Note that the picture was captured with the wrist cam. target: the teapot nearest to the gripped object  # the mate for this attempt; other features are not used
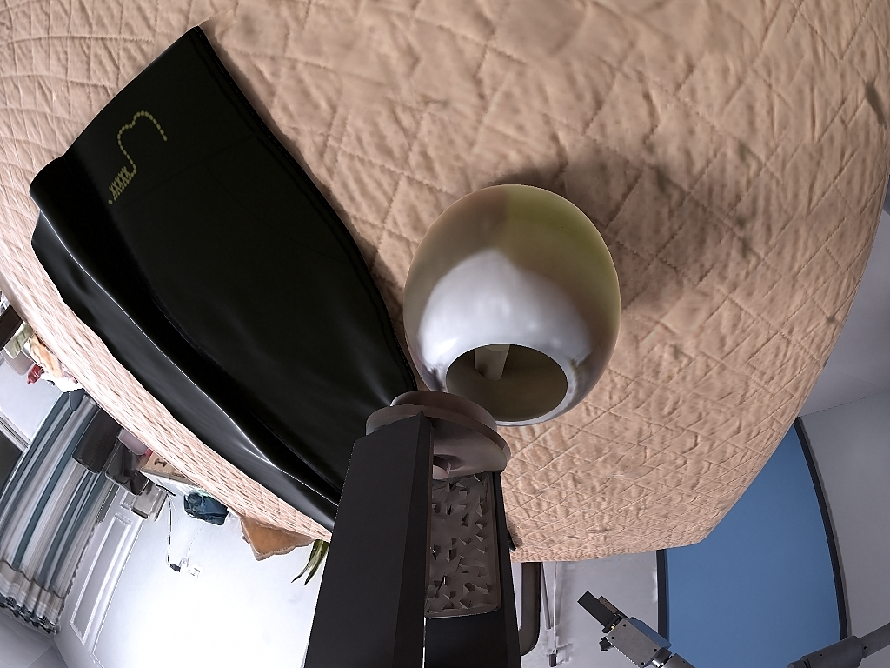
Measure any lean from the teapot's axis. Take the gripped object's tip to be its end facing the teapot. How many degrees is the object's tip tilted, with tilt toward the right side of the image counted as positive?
2°
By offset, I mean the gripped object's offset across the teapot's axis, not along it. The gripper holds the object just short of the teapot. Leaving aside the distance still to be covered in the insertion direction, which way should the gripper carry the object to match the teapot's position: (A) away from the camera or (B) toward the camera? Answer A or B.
B
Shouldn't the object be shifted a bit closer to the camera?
Yes
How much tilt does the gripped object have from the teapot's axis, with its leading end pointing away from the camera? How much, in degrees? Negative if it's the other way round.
-3
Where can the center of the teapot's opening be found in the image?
(506,387)
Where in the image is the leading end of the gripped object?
(442,422)
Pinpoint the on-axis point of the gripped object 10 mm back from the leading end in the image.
(436,449)
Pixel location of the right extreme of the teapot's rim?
(565,395)
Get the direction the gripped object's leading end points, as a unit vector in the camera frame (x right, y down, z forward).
[0.21, -0.71, 0.67]
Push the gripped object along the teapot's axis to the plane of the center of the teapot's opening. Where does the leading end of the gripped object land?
(448,394)
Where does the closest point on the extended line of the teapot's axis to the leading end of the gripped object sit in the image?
(503,416)
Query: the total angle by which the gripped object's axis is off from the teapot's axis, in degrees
4
